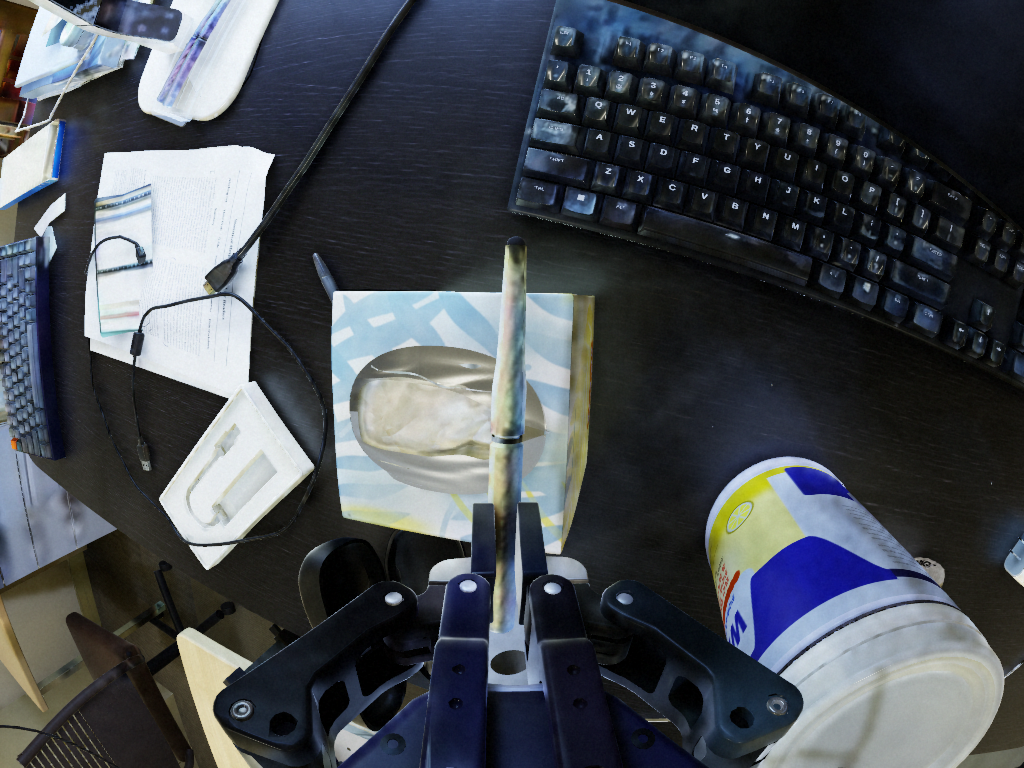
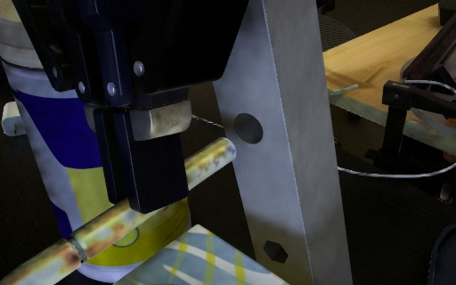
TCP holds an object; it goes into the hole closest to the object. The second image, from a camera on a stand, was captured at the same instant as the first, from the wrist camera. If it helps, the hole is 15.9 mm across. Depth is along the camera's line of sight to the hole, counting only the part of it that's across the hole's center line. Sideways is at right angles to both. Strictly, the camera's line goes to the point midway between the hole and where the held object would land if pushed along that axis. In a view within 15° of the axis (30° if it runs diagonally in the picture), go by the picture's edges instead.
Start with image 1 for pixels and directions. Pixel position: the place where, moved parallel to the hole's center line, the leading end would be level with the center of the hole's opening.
(506, 663)
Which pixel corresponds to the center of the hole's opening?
(510, 662)
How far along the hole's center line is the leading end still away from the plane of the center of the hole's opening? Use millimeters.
18.6 mm
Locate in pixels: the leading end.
(499, 626)
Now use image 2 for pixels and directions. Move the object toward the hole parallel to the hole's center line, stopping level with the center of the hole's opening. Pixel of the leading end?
(250, 128)
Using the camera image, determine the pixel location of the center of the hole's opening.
(248, 128)
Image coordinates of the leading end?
(228, 147)
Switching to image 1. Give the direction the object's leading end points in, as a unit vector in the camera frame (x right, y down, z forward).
[-0.04, 0.99, 0.14]
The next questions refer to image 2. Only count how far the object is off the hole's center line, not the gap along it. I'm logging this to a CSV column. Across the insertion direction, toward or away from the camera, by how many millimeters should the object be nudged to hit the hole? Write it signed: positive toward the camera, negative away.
-1.6
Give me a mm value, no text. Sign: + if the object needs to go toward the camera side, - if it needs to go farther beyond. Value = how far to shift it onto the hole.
-1.6
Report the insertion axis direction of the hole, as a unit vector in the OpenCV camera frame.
[0.56, -0.47, 0.68]
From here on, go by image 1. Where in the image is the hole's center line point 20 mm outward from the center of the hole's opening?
(503, 622)
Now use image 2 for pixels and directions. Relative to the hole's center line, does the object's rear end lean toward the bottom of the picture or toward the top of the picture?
Up
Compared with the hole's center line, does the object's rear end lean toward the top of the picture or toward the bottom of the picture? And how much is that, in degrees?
Up, 6°
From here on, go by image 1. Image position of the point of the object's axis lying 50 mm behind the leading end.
(504, 507)
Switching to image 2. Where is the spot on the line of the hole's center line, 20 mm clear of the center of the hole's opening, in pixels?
(223, 149)
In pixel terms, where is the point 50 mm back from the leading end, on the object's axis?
(134, 210)
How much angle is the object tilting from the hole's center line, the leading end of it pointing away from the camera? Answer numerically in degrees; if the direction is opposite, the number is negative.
-8
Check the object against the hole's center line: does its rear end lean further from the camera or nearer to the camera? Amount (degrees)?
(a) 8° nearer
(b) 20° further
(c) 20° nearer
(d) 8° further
d
